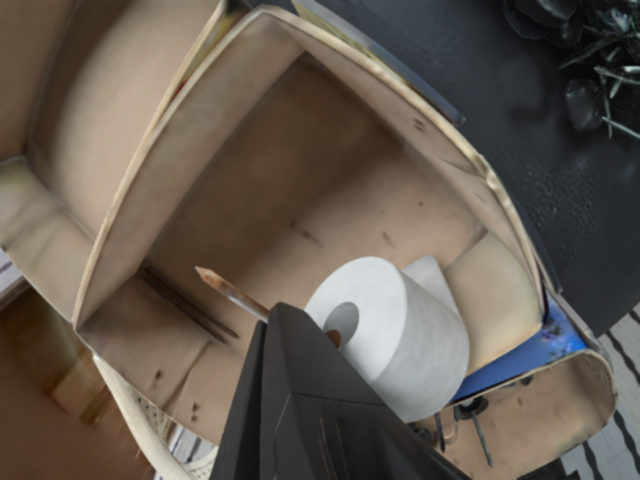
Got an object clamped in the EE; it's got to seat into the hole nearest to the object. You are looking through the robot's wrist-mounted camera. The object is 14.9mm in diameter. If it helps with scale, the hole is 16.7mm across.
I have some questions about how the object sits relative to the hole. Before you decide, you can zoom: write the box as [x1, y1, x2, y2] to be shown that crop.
[160, 230, 410, 480]
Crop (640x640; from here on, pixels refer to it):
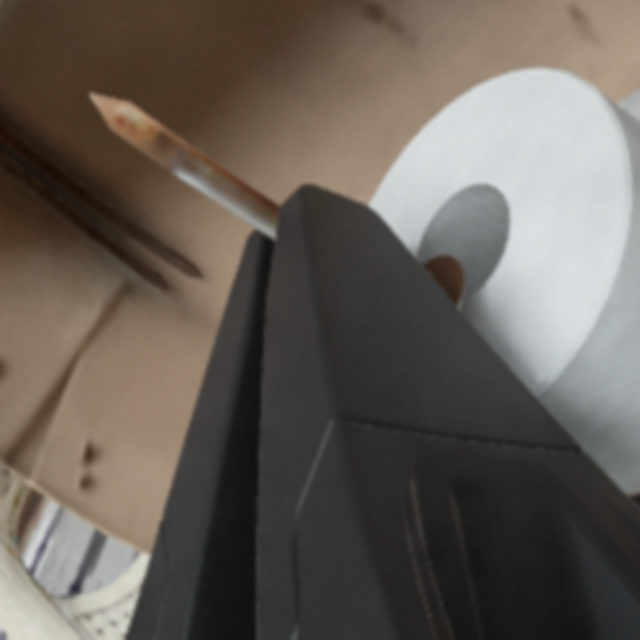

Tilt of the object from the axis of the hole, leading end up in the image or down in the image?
down

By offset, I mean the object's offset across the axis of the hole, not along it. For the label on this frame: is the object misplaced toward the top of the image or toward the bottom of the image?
Bottom

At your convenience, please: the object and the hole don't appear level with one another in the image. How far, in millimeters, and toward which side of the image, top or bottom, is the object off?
Toward the bottom, 9.6 mm

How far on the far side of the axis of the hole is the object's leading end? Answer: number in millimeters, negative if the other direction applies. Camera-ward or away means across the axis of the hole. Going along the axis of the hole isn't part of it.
-4.5

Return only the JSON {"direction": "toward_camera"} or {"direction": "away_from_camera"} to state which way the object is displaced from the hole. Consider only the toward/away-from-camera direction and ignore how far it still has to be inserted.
{"direction": "toward_camera"}

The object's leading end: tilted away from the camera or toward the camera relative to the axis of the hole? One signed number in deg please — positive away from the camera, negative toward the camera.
-10

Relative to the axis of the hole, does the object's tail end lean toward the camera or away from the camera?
away
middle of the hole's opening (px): [460, 244]
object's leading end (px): [428, 317]
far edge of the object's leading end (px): [404, 304]
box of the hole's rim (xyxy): [415, 183, 510, 307]
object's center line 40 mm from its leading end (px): [131, 123]
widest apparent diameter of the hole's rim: 134 px
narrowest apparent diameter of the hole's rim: 81 px
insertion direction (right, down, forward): [0.75, 0.51, 0.43]
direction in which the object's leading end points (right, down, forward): [0.77, 0.59, 0.24]
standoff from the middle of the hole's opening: 2.9 mm
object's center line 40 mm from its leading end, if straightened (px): [115, 167]
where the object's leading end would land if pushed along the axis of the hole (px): [446, 324]
